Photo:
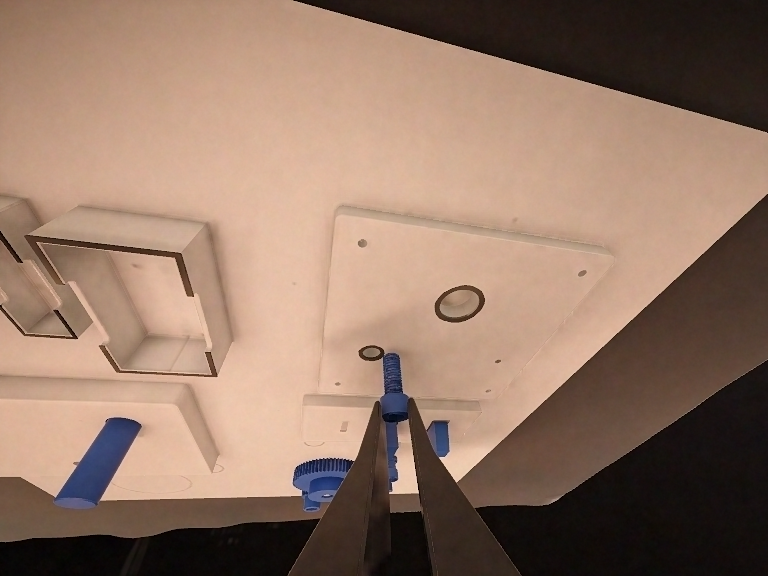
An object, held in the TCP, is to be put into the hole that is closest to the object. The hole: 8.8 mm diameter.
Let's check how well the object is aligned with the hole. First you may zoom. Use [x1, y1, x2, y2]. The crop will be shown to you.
[330, 320, 450, 440]
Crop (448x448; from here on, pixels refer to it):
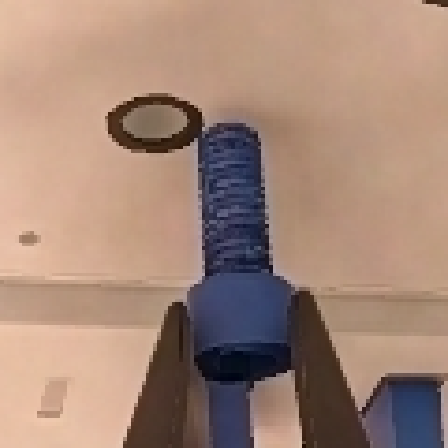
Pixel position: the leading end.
(228, 138)
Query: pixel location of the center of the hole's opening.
(155, 124)
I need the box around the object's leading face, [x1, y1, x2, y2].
[196, 122, 260, 154]
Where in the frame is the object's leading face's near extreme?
(228, 122)
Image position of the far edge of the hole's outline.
(157, 145)
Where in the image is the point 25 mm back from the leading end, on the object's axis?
(243, 334)
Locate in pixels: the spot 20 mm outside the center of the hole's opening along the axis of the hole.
(161, 264)
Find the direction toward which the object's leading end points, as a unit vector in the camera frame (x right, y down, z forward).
[-0.05, -0.73, 0.69]
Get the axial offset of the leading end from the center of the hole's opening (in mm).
3.0 mm
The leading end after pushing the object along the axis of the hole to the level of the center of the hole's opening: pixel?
(226, 120)
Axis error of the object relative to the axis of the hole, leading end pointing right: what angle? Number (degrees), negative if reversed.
1
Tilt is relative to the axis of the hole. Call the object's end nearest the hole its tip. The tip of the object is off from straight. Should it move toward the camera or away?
away
